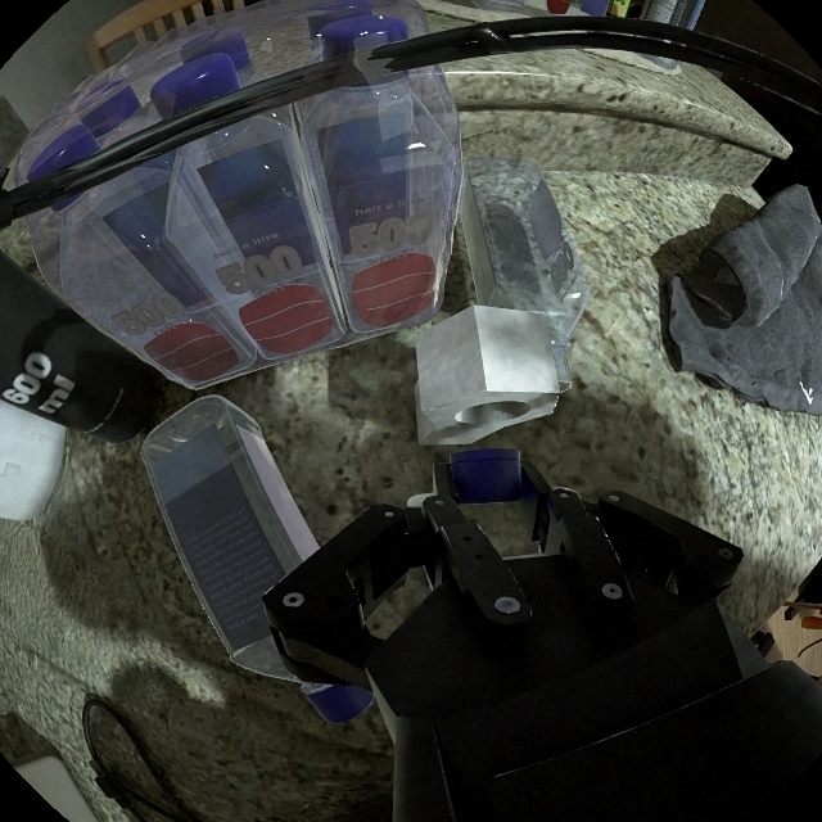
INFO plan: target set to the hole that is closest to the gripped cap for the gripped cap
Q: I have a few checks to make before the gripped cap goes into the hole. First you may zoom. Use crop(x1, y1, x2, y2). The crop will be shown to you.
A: crop(380, 370, 570, 560)
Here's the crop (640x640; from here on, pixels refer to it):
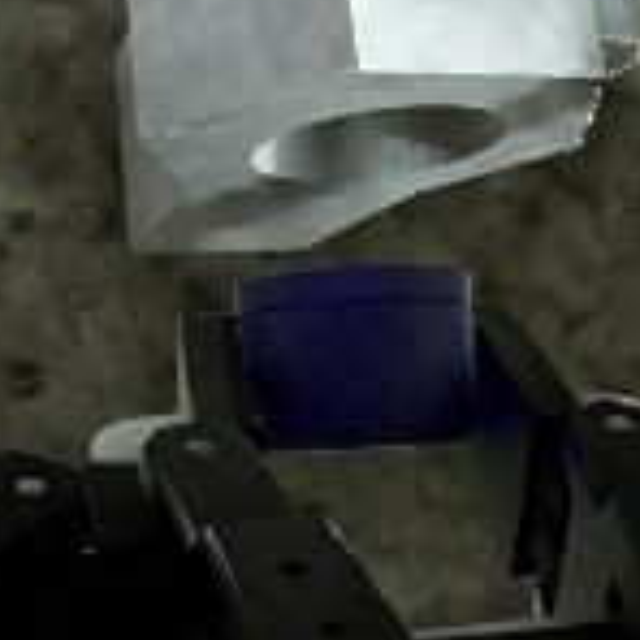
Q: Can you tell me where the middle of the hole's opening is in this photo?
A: [381, 146]
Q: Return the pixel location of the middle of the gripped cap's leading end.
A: [351, 284]
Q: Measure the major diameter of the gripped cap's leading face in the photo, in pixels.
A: 236
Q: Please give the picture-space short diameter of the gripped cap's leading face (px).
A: 33
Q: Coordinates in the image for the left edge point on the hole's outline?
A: [252, 163]
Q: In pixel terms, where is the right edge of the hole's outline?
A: [510, 129]
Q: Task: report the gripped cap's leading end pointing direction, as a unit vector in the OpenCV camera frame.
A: [-0.02, -0.96, 0.26]
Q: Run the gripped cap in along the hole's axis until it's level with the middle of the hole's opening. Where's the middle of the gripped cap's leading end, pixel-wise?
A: [338, 171]
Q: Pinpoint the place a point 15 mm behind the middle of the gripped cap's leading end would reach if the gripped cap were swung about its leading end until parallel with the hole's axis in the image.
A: [363, 396]
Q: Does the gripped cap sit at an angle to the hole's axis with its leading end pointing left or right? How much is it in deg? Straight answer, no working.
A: 3 deg right
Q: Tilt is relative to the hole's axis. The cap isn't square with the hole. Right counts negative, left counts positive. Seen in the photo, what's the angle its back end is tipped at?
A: 3°
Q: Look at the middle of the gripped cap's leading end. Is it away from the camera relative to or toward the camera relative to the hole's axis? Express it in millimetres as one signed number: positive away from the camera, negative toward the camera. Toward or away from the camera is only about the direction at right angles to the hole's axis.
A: 10.0
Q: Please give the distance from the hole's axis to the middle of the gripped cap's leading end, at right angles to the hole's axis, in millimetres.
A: 11.7
